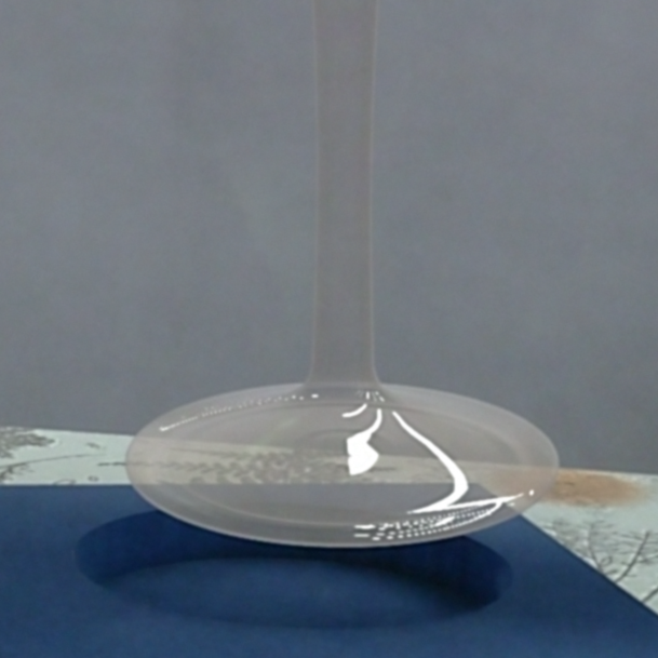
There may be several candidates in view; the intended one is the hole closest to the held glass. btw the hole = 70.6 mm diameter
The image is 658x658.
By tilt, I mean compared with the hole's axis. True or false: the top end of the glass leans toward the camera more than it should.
True
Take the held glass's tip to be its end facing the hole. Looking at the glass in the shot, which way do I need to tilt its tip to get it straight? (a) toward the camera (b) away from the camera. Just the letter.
a
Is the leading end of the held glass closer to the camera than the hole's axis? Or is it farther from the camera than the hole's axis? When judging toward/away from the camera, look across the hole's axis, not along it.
Farther
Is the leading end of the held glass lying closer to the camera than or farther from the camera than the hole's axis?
Farther
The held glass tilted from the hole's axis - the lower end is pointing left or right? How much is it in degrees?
3 degrees right
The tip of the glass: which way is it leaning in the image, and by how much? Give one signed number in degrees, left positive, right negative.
-3°
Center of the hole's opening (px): (294, 558)
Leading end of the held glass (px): (342, 464)
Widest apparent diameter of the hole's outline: 440 px
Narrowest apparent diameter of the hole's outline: 124 px
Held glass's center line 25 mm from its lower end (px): (343, 314)
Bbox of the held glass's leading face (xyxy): [125, 396, 558, 550]
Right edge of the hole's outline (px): (513, 571)
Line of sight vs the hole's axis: 74 degrees
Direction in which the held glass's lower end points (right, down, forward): [-0.01, 0.92, 0.39]
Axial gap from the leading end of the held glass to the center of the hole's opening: 14.6 mm
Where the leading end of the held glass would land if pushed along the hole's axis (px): (336, 551)
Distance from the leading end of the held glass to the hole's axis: 8.8 mm
